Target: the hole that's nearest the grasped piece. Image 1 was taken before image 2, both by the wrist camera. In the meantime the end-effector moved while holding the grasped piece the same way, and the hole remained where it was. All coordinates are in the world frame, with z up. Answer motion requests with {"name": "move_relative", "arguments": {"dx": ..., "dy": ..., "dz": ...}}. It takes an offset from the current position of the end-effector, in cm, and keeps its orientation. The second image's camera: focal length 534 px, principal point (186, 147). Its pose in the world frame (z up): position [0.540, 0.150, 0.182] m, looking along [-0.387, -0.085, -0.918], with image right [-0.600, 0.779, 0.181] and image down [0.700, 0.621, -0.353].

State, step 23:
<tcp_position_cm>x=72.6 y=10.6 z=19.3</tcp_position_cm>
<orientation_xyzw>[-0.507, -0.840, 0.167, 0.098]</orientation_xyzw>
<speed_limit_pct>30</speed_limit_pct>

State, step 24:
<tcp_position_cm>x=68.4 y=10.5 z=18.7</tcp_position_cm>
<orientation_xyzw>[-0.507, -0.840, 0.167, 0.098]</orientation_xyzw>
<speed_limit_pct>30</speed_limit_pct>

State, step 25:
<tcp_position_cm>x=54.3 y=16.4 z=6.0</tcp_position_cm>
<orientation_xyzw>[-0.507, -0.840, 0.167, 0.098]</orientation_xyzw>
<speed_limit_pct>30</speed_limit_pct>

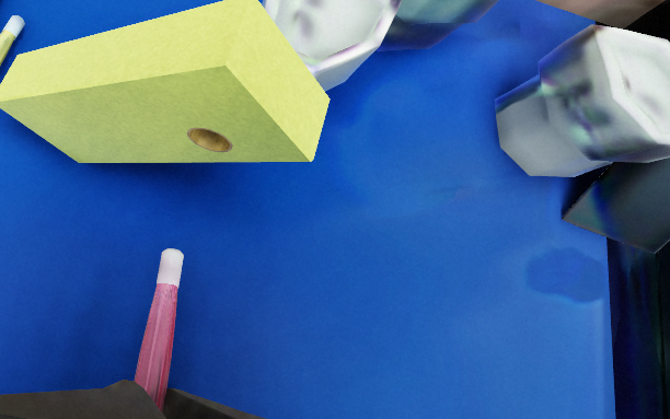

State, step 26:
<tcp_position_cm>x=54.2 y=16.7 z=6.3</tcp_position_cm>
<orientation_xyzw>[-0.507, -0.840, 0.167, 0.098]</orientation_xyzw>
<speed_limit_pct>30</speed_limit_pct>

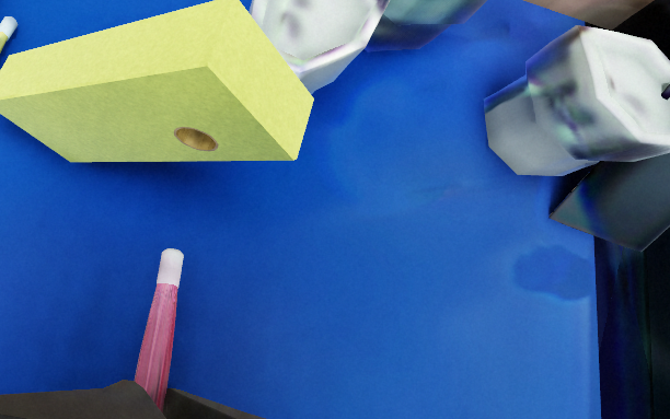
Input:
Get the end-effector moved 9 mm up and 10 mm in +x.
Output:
{"name": "move_relative", "arguments": {"dx": 1.0, "dy": 0.0, "dz": 0.9}}
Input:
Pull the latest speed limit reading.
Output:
30%
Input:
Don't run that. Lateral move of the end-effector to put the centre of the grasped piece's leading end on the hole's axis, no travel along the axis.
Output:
{"name": "move_relative", "arguments": {"dx": 0.1, "dy": -0.4, "dz": -0.3}}
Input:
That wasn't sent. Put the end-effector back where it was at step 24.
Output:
{"name": "move_relative", "arguments": {"dx": 14.2, "dy": -6.2, "dz": 12.4}}
